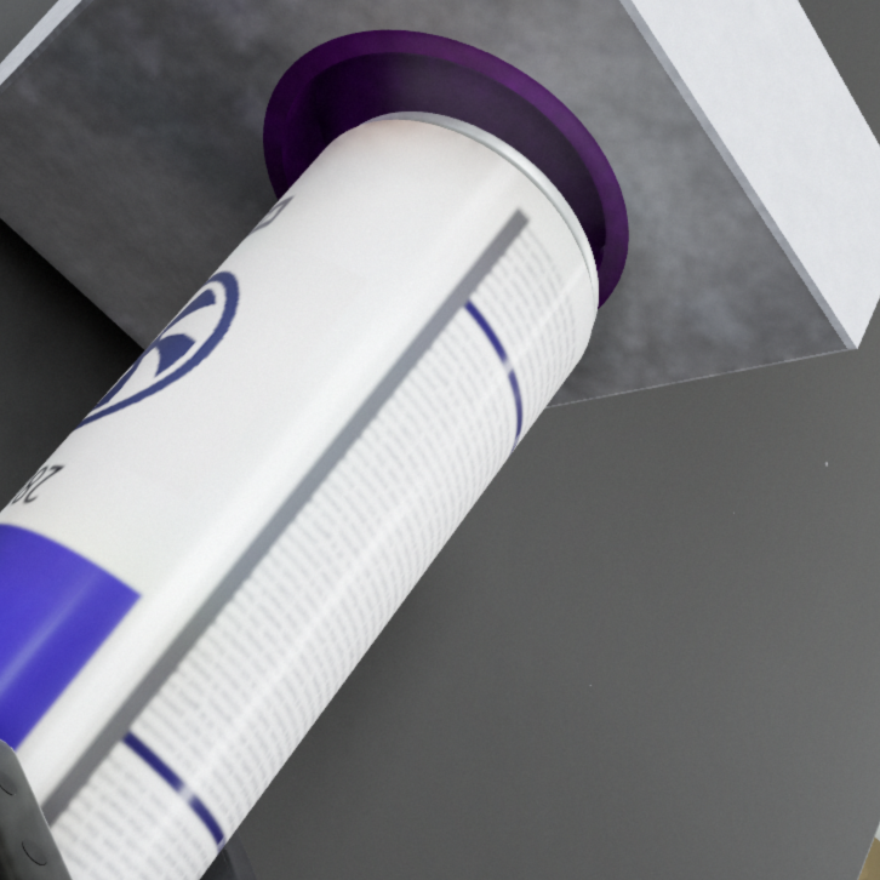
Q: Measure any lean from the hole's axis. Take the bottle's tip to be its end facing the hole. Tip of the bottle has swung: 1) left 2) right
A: 2
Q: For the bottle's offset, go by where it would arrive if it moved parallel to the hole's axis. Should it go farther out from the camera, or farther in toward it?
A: Farther in toward the camera, 2.4 mm.
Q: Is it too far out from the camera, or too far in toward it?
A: Too far out from the camera, 2.4 mm.
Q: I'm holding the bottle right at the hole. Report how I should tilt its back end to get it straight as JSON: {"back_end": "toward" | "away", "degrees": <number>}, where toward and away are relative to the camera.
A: {"back_end": "away", "degrees": 2}
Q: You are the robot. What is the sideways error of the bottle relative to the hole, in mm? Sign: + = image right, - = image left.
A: +7.3 mm
